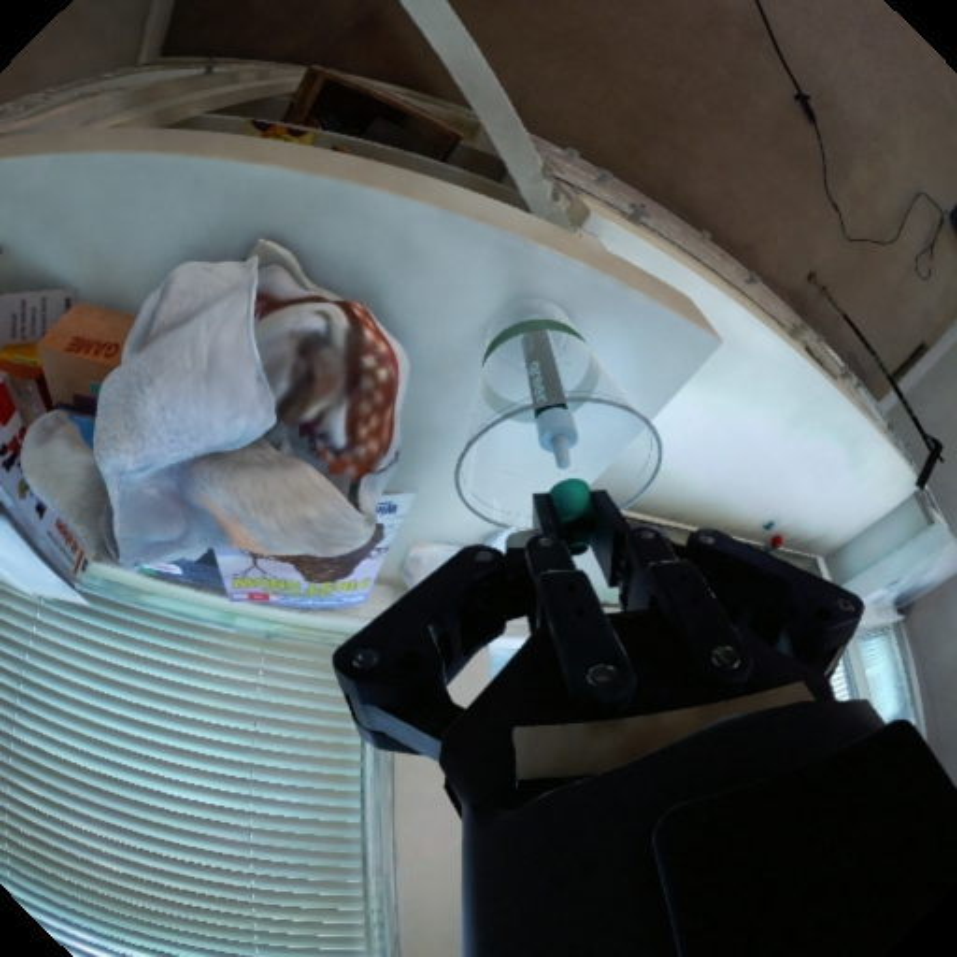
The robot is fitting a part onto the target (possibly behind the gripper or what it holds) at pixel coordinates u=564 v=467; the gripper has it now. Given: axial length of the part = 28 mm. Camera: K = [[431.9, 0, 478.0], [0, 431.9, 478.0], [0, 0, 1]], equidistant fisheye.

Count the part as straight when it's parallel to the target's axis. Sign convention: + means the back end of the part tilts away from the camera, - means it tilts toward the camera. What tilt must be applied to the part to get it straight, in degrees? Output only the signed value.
+5.4

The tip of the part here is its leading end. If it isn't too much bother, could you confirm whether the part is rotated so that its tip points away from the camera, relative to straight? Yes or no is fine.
Yes

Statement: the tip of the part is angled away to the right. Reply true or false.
true

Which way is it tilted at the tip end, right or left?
right
